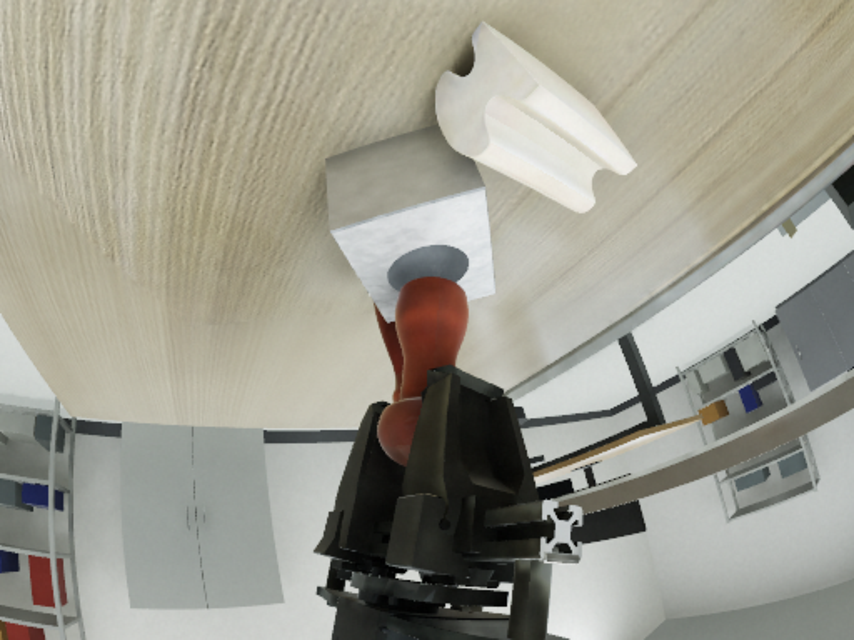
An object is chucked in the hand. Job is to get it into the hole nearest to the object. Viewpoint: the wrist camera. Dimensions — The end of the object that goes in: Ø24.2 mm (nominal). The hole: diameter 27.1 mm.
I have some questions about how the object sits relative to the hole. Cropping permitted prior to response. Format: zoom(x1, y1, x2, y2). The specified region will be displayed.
zoom(320, 190, 530, 400)
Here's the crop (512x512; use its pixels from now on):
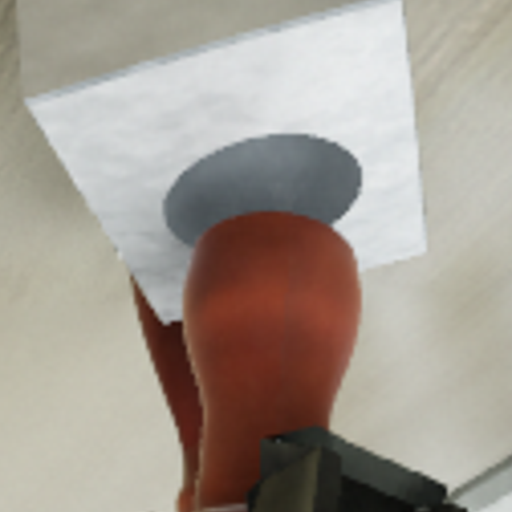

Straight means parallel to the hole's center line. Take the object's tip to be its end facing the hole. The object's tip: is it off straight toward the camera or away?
Away, by 6°.

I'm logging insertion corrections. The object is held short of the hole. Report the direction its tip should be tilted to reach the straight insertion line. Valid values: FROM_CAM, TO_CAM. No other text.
TO_CAM

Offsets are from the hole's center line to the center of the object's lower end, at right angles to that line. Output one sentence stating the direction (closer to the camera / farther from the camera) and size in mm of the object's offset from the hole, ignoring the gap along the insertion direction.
The object is 9.2 mm farther from the camera.

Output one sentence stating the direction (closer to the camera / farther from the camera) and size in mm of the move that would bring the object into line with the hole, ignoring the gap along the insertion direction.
Move it 9.2 mm closer to the camera.

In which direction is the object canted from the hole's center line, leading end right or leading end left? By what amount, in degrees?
13° right

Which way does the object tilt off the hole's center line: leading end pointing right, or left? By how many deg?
13° right

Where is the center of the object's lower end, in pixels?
(273, 260)

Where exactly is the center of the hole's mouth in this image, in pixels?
(264, 199)

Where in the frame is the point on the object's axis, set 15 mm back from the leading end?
(269, 353)

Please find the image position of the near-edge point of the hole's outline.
(249, 138)

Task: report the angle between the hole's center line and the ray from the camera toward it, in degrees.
56

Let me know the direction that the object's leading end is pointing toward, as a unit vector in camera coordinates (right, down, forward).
[0.04, -0.84, 0.54]

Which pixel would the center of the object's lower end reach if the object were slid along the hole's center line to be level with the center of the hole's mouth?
(267, 235)

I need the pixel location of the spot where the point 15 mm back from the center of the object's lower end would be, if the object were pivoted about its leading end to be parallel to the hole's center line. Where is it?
(296, 355)
